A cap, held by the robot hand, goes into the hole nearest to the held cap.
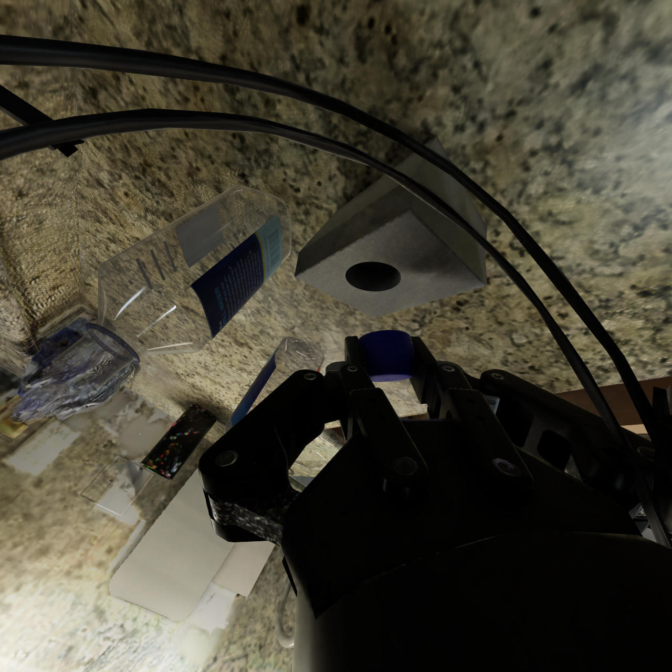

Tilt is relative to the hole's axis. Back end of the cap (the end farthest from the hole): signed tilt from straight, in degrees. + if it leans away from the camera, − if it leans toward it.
3°
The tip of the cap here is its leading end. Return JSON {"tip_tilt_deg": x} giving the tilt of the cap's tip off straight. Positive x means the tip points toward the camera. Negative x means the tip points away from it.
{"tip_tilt_deg": 3}
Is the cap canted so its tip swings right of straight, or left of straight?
Left
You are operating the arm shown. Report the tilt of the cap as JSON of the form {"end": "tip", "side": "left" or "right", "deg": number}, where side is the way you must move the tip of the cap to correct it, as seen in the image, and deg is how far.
{"end": "tip", "side": "right", "deg": 9}
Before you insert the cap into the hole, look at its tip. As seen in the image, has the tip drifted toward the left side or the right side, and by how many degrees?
The left side, 9 degrees
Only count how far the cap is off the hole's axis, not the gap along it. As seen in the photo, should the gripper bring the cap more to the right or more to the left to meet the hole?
It should bring it more to the left.
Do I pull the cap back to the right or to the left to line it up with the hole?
left
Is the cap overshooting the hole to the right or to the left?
right
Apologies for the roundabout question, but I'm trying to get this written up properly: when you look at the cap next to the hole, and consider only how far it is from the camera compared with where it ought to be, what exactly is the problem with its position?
It's too far from the camera
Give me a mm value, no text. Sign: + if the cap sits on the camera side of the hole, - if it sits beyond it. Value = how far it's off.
-9.1
